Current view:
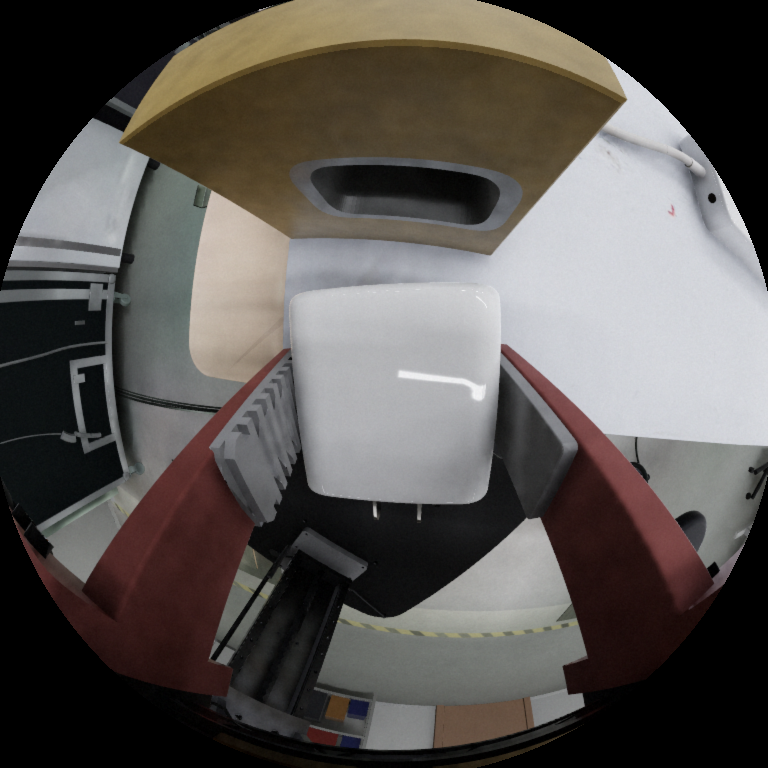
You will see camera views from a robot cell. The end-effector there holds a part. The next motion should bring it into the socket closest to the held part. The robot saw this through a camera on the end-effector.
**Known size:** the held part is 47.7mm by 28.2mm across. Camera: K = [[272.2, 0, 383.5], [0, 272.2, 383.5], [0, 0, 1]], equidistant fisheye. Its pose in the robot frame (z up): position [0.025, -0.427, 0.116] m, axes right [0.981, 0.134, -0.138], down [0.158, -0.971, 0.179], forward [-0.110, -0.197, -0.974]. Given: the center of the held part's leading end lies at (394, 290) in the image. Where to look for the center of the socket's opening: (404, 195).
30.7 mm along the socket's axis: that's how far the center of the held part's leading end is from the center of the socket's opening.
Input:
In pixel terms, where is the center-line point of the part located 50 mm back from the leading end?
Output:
(398, 478)

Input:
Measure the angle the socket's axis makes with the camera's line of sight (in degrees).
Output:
61.5°

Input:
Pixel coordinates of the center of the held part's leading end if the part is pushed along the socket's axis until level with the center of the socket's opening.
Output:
(409, 182)

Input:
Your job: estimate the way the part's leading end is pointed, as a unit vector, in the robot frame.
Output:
[-0.16, 0.99, 0.03]

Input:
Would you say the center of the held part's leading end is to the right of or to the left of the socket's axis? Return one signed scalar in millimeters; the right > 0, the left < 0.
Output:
0.8

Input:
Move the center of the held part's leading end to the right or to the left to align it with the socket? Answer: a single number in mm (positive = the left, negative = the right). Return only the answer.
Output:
0.8

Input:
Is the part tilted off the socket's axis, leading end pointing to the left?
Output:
yes

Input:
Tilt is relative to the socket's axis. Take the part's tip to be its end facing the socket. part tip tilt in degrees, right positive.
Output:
-9.5

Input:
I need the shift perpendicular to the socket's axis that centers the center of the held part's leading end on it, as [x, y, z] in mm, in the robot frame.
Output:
[-1.8, 0.0, -8.2]

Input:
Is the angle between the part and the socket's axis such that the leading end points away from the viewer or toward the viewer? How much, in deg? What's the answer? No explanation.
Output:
toward, 0.4°

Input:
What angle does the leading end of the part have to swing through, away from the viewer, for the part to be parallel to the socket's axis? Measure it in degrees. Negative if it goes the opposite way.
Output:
0.4

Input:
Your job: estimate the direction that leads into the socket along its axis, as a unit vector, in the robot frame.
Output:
[0.00, 1.00, 0.00]

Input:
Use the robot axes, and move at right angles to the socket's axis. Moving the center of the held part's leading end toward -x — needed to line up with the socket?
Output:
yes

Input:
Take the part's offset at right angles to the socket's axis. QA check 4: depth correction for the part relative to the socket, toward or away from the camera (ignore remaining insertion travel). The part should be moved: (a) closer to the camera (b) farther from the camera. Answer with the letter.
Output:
b

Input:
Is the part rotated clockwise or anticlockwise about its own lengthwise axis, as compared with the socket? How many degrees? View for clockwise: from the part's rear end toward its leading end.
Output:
anticlockwise, 1.4°

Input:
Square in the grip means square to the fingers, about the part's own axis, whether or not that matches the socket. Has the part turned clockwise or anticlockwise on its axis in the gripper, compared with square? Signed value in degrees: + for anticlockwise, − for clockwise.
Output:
7.6

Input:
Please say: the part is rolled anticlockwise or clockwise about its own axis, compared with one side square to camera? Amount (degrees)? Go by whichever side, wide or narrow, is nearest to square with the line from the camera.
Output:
anticlockwise, 7.2°
